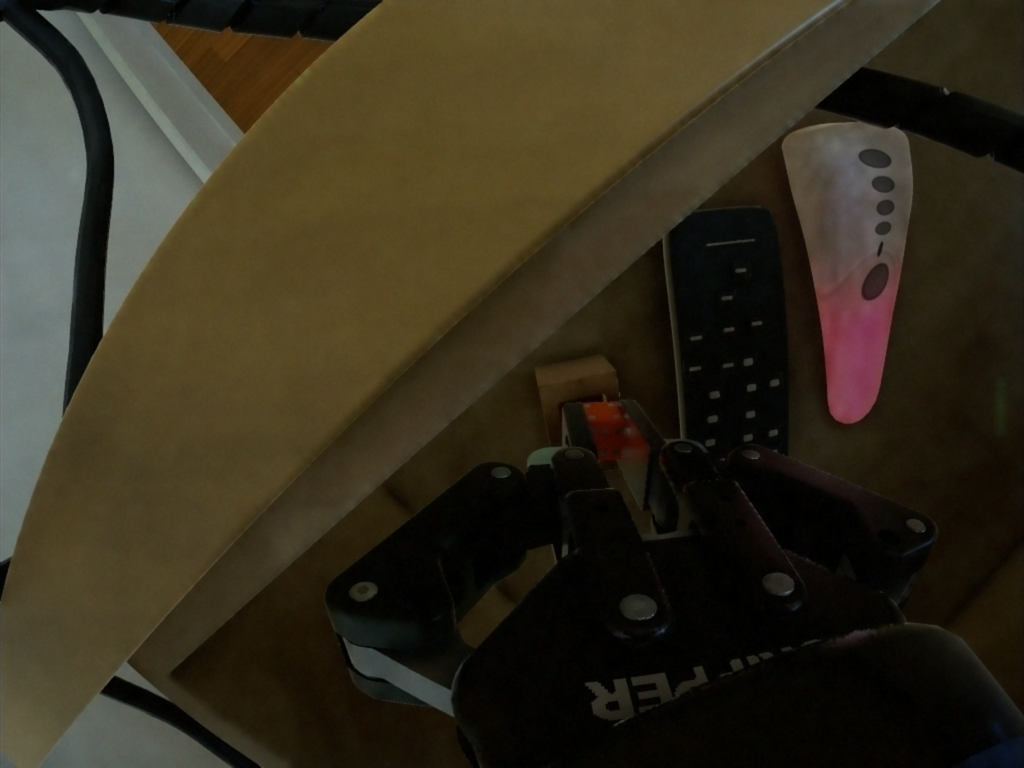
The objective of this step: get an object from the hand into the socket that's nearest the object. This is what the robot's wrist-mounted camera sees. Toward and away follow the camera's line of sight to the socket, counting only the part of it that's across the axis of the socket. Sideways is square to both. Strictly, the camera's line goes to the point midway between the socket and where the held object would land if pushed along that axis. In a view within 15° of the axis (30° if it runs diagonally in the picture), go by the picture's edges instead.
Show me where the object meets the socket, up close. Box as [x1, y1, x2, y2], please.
[540, 340, 680, 480]
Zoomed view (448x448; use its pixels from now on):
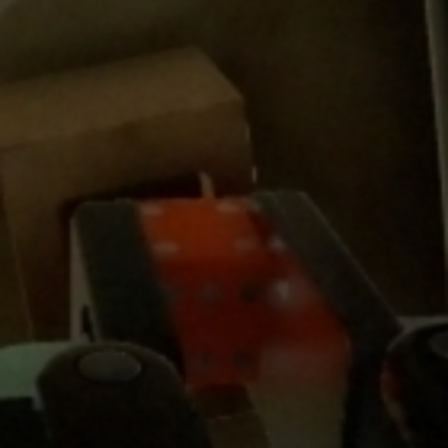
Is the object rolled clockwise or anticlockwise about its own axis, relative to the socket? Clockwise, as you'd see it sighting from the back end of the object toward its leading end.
clockwise
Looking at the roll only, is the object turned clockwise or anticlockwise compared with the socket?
clockwise
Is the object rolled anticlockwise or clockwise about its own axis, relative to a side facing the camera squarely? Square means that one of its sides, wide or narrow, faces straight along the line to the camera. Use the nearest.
clockwise
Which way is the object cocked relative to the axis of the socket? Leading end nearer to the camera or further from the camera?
nearer
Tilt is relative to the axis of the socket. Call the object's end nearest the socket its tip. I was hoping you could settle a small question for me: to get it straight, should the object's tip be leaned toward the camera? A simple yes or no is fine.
No
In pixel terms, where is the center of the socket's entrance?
(145,258)
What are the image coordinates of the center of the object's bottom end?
(178,256)
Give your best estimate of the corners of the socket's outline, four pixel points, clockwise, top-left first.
(54,201), (209,168), (232,313), (81,345)
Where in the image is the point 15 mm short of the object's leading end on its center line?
(206,326)
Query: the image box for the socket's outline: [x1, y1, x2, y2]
[54, 168, 232, 345]
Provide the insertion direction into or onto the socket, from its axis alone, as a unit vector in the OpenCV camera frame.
[-0.01, -0.26, 0.97]
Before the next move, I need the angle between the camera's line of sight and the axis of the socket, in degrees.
21°
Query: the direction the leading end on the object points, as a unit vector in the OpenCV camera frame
[-0.04, -0.41, 0.91]
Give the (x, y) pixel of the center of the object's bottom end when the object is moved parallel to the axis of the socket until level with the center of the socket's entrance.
(173,245)
